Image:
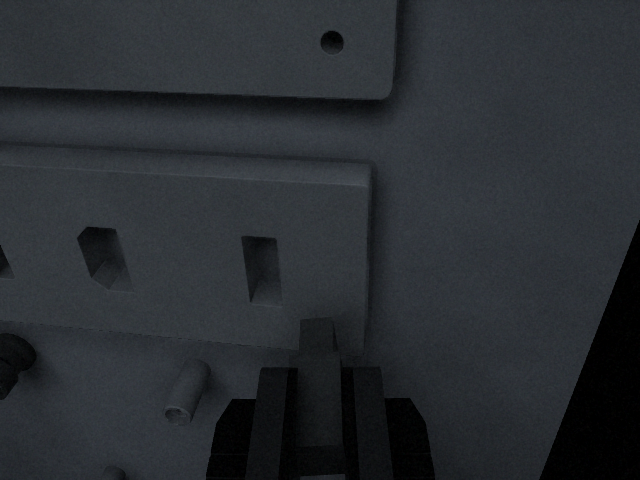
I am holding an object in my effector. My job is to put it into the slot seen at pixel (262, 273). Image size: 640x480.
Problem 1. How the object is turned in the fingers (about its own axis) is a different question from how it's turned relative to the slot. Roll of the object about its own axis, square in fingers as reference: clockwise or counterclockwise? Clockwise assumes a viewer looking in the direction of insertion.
Counterclockwise

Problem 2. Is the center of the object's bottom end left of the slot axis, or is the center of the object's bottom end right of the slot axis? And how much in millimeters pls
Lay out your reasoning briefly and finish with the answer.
Leading end at (322, 348), slot at (262, 273)
Gap along the axis ≈ 11.2 mm
Pushed straight in, it lands at (329, 311)
Its miss has a component of 75.0 px right
Scale that way ≈ 4.47 px/mm
Offset = 75.0 / 4.47 = 16.8 mm
Final answer: 16.8 mm right

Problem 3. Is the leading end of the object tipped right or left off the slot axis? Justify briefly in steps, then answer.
Leading end at (322, 348)
20 mm back along its center line: (321, 432)
If it were straight, that would be at (305, 429)
The difference has a component of 15.8 px right
At about 5.48 px/mm, that's 15.8 / 5.48 = 2.9 mm
Its tail end leans asin(2.9 / 20) = 8° that way, so its leading end points left
Final answer: Left

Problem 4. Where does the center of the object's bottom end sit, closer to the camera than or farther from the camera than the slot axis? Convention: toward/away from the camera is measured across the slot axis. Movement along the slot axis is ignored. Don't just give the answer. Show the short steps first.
Leading end at (322, 348), slot at (262, 273)
Gap along the axis ≈ 11.2 mm
Pushed straight in, it lands at (329, 311)
Its miss has a component of 18.6 px farther from the camera
Scale that way ≈ 3.26 px/mm
Offset = 18.6 / 3.26 = 5.7 mm
Final answer: Farther

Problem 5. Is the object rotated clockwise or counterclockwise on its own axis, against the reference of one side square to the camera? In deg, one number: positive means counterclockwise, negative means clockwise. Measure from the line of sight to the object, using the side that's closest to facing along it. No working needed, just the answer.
8

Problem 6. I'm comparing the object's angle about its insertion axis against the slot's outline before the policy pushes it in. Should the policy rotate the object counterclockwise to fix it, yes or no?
No.
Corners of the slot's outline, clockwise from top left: (240, 236), (276, 238), (282, 307), (250, 304)
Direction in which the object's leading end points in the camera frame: [0.01, -0.62, 0.79]
